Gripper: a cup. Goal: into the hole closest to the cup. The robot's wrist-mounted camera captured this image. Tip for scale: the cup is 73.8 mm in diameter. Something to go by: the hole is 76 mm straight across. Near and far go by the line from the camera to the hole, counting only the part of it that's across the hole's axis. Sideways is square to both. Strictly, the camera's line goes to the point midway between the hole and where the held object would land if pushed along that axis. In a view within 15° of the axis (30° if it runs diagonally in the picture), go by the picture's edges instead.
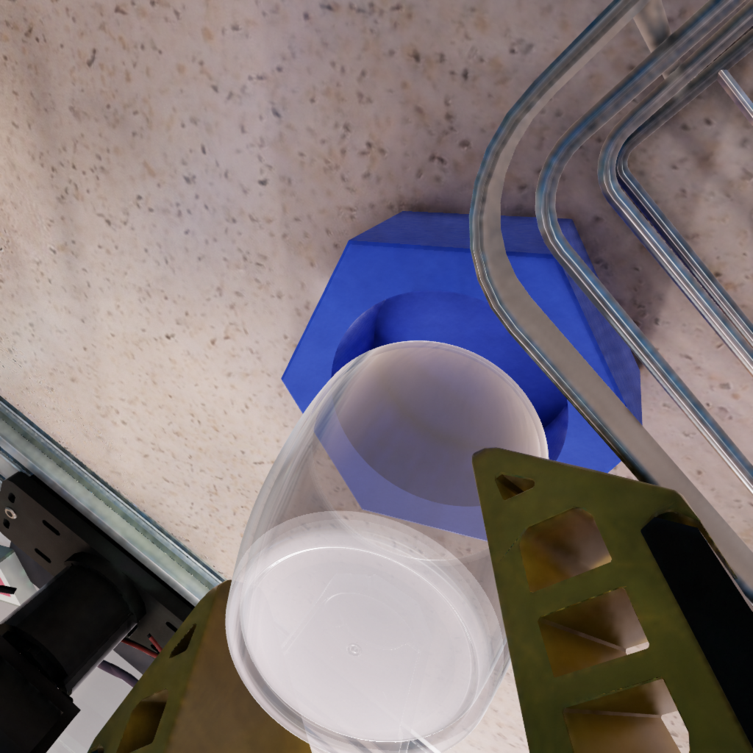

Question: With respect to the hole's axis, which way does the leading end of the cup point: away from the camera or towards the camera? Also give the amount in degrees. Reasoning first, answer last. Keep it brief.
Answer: Leading end at (421, 458)
50 mm back along its center line: (388, 552)
If it were straight, that would be at (354, 579)
The difference has a component of 34.7 px towards the camera
At about 2.93 px/mm, that's 34.7 / 2.93 = 11.8 mm
Its tail end leans asin(11.8 / 50) = 14° that way, so its leading end points away from the camera
=> 14° away

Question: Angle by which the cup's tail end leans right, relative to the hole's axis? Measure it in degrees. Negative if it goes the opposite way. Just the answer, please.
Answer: 4

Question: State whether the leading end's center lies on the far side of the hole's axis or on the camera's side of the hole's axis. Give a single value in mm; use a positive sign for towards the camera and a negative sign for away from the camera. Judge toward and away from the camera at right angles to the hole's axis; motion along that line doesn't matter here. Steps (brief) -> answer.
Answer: Leading end at (421, 458), hole at (440, 407)
Gap along the axis ≈ 12.5 mm
Pushed straight in, it lands at (433, 437)
Its miss has a component of 28.7 px away from the camera
Scale that way ≈ 2.57 px/mm
Offset = 28.7 / 2.57 = 11.2 mm
=> -11.2
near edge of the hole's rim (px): (496, 307)
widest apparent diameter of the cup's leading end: 244 px
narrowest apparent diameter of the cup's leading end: 219 px
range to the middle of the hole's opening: 17.2 cm
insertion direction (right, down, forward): [0.38, -0.43, 0.82]
